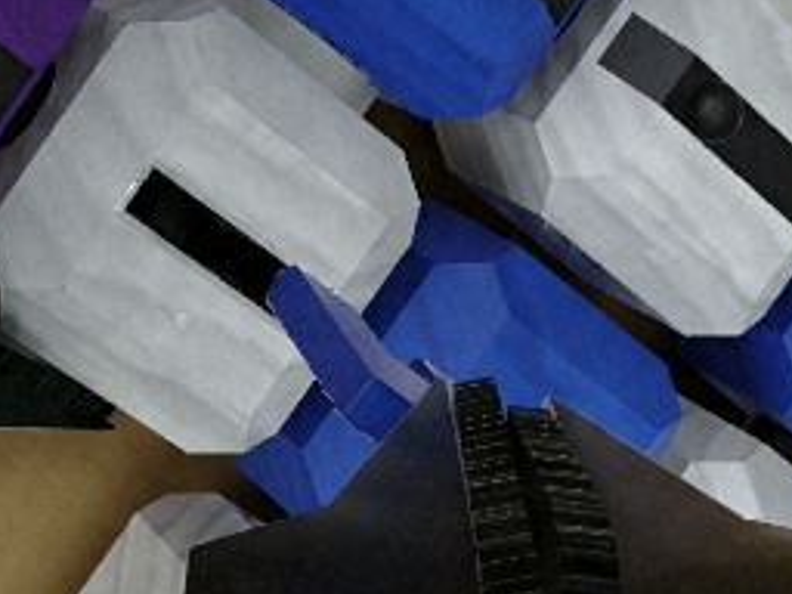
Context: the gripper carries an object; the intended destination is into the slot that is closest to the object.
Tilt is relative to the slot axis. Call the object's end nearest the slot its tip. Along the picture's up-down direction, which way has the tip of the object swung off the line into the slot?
Upward

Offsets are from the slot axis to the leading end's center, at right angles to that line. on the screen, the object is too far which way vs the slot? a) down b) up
b

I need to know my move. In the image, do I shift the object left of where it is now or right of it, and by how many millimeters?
Right of it, 0.7 mm

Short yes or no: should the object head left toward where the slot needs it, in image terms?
No

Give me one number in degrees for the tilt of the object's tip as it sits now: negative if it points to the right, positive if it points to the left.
-8°

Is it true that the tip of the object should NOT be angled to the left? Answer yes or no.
no
